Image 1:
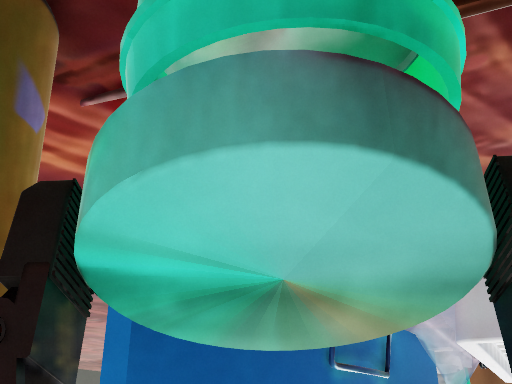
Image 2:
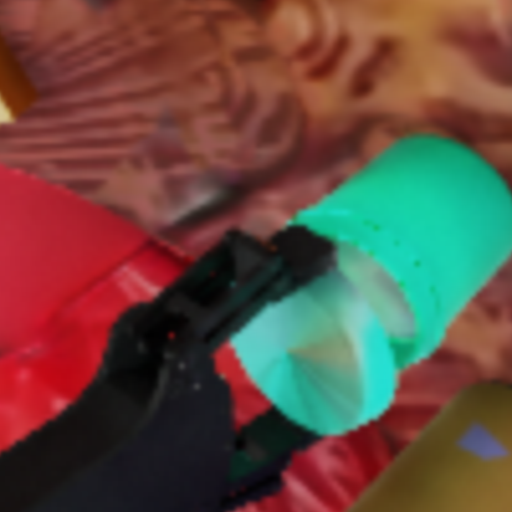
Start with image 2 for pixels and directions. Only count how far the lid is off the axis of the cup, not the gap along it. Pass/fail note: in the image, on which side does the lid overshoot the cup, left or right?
Right
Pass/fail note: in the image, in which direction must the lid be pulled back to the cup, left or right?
Left
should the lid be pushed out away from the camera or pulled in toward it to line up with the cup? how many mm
pulled in toward the camera, 2.1 mm
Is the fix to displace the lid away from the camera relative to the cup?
No
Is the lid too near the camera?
No
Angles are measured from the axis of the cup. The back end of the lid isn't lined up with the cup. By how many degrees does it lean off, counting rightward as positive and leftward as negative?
-11.5°
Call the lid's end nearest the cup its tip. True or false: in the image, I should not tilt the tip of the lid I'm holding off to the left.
False
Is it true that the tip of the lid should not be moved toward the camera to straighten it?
Yes
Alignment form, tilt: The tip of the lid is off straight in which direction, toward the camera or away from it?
The tip is off straight by 6.2° toward the camera.
